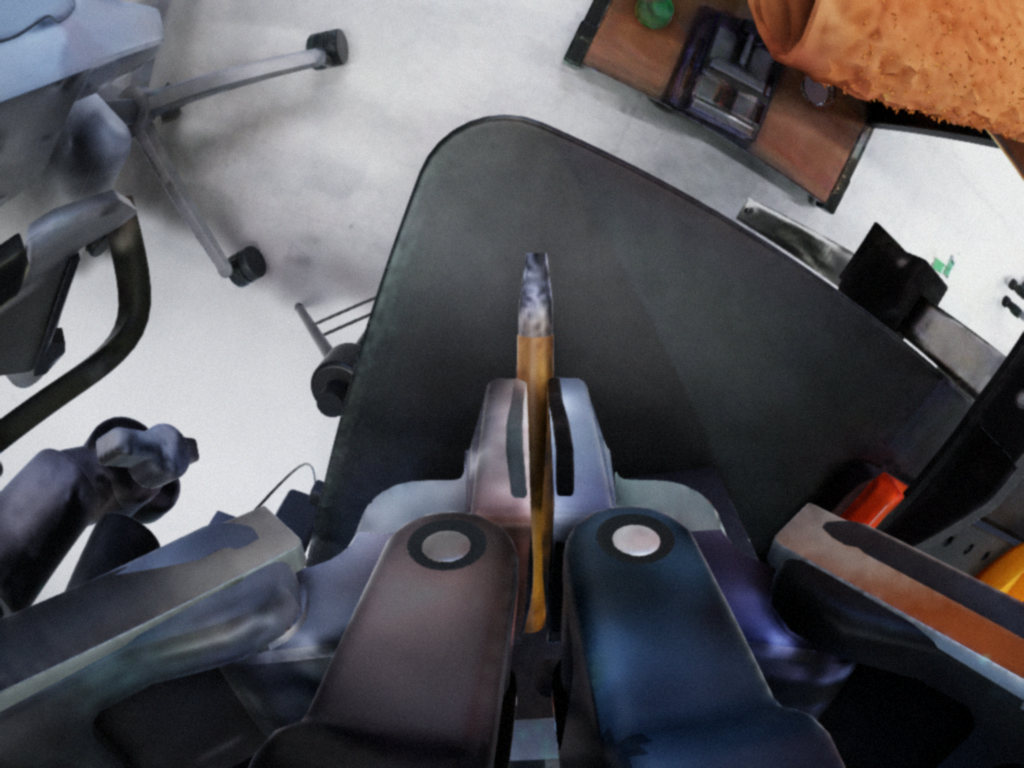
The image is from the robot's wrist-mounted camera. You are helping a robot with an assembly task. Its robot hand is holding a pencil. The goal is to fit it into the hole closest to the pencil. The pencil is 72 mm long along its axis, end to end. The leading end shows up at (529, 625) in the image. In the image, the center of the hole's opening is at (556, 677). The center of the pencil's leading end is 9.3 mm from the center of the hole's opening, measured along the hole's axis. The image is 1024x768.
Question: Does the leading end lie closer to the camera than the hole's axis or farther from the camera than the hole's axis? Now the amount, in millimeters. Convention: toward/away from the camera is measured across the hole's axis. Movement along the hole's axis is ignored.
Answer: 8.5 mm farther
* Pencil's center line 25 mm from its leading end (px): (532, 524)
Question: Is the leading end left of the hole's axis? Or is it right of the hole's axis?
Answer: Left
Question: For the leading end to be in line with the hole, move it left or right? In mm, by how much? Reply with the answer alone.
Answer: 3.3 mm right
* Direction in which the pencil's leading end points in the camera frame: [0.00, 0.97, 0.26]
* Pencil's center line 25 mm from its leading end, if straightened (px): (513, 545)
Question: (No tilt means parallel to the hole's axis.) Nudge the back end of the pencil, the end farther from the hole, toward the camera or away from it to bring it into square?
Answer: Toward the camera
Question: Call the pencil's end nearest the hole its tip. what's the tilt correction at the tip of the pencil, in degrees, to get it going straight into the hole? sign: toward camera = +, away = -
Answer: -12°
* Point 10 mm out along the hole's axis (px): (552, 654)
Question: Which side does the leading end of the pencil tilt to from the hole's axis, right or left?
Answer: Left
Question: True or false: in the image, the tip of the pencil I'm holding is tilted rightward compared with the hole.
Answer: False
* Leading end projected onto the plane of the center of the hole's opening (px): (534, 648)
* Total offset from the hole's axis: 9.1 mm
